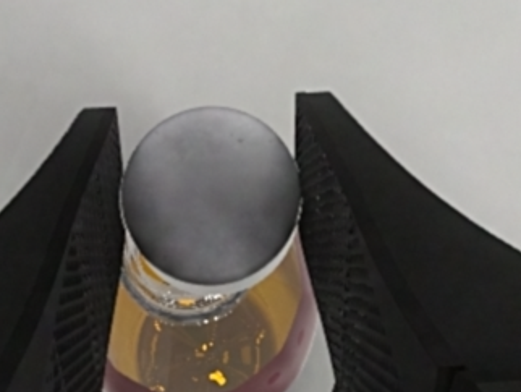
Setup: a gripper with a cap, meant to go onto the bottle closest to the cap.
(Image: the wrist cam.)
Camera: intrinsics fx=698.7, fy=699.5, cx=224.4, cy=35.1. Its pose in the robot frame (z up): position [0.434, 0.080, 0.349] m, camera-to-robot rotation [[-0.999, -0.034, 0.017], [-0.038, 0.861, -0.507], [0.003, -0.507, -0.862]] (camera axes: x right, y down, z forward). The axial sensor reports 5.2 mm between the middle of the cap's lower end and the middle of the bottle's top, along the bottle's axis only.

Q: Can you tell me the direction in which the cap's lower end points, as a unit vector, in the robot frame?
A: [-0.03, -0.05, -1.00]

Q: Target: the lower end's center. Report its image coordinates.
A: (213, 207)

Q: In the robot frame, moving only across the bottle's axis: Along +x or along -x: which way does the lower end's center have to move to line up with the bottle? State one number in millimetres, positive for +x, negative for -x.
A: 5.3

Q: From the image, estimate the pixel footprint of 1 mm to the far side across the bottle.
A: 5.4

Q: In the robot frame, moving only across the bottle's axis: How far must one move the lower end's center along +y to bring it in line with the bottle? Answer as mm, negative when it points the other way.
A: 1.5

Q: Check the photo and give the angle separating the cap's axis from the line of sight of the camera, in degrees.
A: 14.3 deg

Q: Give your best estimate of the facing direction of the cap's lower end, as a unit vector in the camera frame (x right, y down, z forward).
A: [0.03, 0.47, 0.88]

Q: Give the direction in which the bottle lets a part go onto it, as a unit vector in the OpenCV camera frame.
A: [0.00, 0.51, 0.86]

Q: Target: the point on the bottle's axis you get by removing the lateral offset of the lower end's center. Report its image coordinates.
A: (183, 214)

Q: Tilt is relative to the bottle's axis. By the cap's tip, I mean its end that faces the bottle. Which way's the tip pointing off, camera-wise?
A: Away from the camera.

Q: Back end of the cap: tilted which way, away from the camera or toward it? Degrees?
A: Toward the camera, 2.4°

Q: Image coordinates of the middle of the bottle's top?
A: (185, 222)

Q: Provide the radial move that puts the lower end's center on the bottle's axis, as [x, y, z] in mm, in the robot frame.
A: [5.3, 1.5, 0.0]

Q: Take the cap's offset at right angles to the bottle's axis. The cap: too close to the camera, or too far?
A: Too far

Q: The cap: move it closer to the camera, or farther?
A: Closer

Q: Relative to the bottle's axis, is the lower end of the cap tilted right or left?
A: right

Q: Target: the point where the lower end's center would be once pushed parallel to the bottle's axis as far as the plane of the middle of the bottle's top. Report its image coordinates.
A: (213, 215)
